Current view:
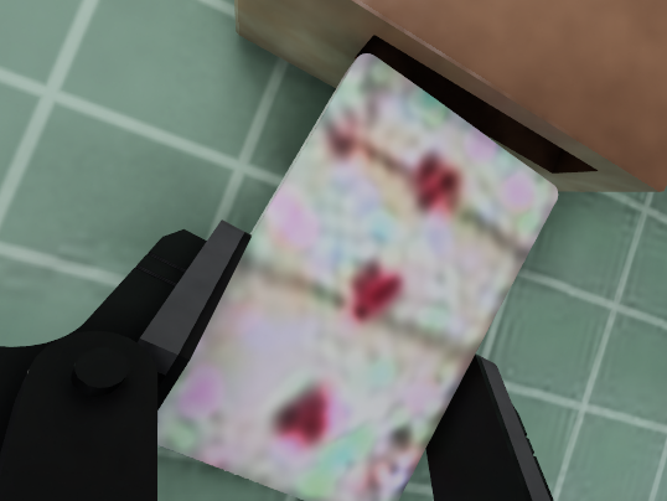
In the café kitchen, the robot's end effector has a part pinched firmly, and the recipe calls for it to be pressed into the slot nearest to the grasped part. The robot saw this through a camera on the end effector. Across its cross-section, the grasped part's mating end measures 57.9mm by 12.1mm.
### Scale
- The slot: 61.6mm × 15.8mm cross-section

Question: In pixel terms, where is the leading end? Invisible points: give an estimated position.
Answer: [458, 125]
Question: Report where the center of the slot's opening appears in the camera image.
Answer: [478, 115]
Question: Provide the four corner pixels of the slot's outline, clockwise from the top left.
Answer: [374, 34], [599, 171], [552, 173], [354, 58]
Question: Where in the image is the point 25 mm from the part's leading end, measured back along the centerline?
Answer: [407, 216]
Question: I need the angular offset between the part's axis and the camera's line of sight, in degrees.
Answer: 71.2
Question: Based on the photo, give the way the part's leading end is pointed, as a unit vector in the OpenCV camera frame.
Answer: [0.50, -0.87, 0.08]
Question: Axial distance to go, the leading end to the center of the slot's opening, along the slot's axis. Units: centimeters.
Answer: 0.35 cm
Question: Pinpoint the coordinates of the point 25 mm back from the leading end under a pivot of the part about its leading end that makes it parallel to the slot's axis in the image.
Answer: [417, 221]
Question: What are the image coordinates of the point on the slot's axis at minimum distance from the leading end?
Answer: [472, 128]
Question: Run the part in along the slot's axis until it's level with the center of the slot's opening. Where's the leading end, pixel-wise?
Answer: [464, 112]
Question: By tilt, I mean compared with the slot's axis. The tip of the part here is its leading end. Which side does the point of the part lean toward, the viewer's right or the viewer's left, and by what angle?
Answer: The viewer's right, 5.9°
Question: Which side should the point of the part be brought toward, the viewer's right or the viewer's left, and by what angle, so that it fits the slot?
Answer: The viewer's left, 5.9°
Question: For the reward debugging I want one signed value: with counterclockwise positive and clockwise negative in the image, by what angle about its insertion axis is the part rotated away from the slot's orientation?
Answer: 1.5°
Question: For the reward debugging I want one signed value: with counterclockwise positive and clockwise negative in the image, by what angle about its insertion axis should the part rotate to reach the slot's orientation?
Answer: -1.5°
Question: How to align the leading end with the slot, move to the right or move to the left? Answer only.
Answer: right
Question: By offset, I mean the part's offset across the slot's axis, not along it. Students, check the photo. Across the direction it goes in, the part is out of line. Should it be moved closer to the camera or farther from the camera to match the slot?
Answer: Closer
